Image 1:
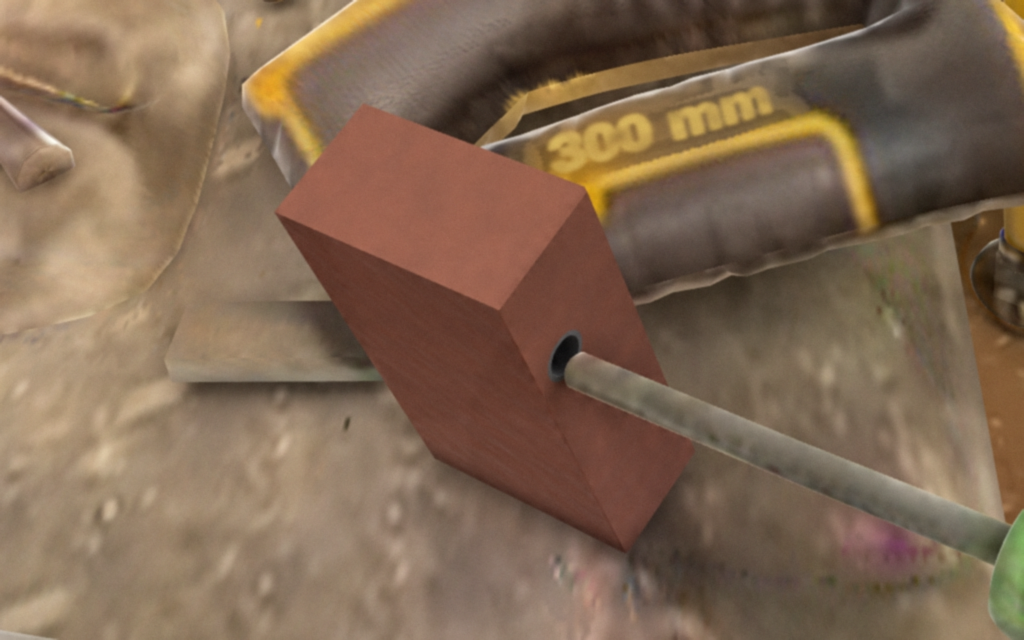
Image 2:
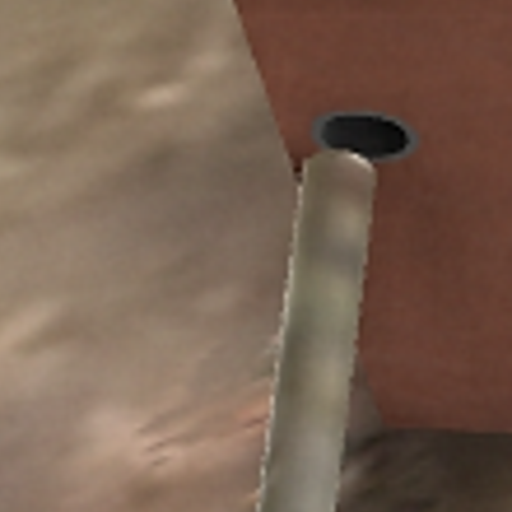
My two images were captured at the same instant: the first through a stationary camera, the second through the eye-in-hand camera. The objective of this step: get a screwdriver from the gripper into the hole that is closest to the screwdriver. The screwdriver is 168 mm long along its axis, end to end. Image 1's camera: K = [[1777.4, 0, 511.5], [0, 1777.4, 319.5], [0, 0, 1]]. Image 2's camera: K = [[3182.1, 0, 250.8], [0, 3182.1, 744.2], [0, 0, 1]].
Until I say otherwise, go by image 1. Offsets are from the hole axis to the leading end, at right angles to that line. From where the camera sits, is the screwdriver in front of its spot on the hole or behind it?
in front
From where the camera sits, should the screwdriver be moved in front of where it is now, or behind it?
behind
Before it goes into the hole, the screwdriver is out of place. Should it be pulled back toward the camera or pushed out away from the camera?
Pushed out
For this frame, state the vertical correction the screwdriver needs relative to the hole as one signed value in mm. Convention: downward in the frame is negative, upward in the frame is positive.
+1.2 mm
